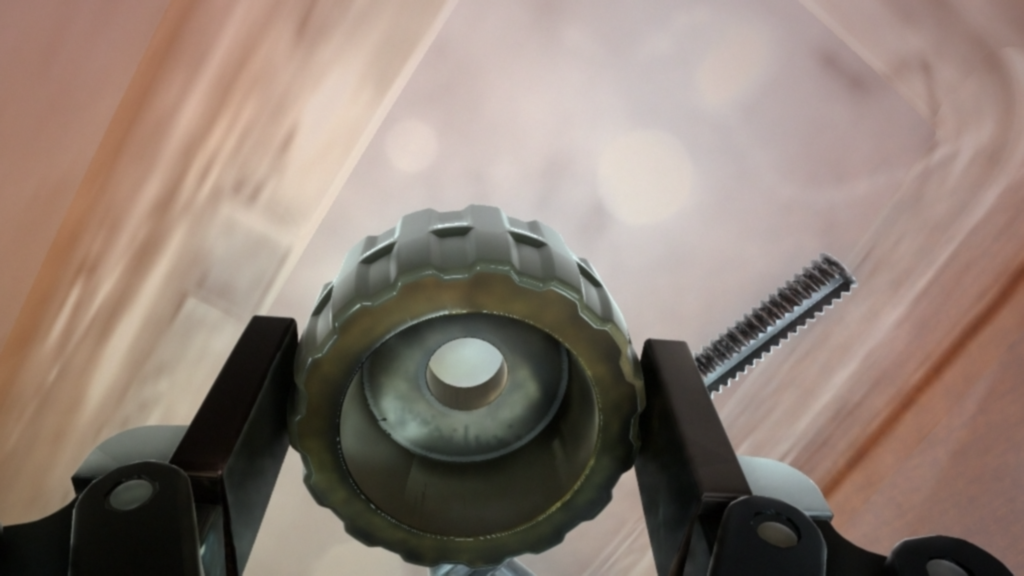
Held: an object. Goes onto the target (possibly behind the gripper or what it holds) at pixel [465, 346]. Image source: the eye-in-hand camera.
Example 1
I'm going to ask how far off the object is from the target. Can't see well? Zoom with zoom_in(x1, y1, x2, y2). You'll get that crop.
zoom_in(300, 150, 710, 560)
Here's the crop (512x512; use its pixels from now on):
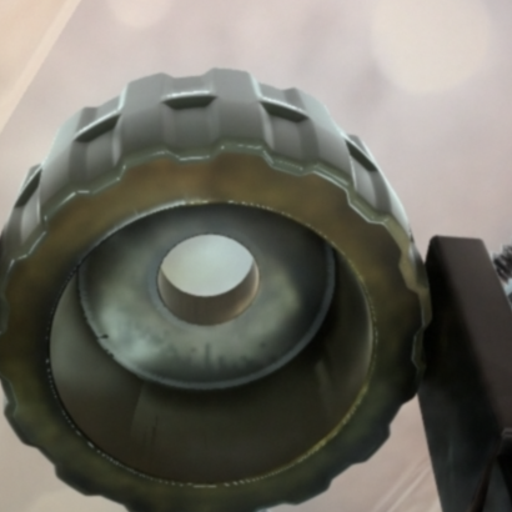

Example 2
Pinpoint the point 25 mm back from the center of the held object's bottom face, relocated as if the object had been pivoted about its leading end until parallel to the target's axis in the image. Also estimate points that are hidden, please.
x=209, y=342

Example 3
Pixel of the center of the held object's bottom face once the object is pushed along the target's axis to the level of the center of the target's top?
x=206, y=242

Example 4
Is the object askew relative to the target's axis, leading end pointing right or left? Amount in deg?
Left, 1°

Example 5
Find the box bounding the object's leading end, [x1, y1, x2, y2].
[12, 67, 392, 410]

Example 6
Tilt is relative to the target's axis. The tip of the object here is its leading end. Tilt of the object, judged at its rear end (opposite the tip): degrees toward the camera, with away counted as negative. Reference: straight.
3°

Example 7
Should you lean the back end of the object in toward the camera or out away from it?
away

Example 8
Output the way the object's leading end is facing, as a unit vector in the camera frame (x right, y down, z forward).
[-0.10, -0.35, 0.93]

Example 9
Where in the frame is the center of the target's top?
x=206, y=245

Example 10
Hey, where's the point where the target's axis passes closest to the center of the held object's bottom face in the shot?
x=207, y=254
